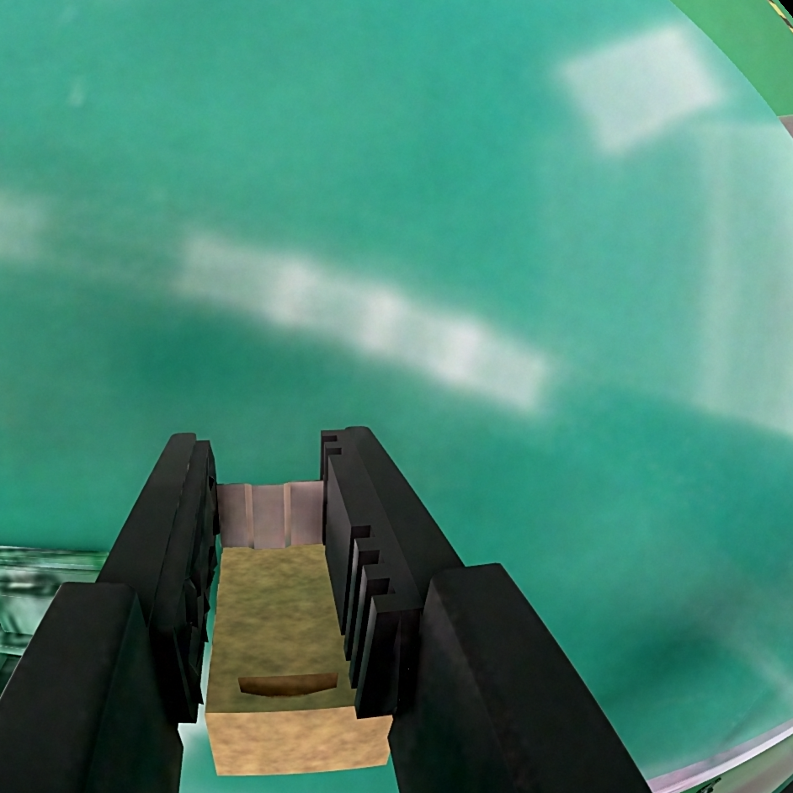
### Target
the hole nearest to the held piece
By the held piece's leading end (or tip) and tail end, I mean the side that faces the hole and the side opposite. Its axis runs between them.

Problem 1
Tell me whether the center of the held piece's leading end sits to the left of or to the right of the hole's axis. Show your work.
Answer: Leading end at x=274, y=544, hole at x=288, y=685
Gap along the axis ≈ 33.1 mm
Pushed straight in, it lands at x=278, y=686
Its miss has a component of 10.1 px to the left
Scale that way ≈ 5.23 px/mm
Offset = 10.1 / 5.23 = 1.9 mm
Answer: left

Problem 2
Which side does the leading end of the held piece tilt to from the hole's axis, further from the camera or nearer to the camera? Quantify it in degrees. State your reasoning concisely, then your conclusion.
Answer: If it were straight, the held piece would be seen about 58° from end-on
It's seen about 63° from end-on
Its tail end leans 63 - 58 = 5° further from the camera, so its leading end points nearer to the camera
Answer: nearer, 5 deg

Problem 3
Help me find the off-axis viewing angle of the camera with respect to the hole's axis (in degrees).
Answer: 41 deg
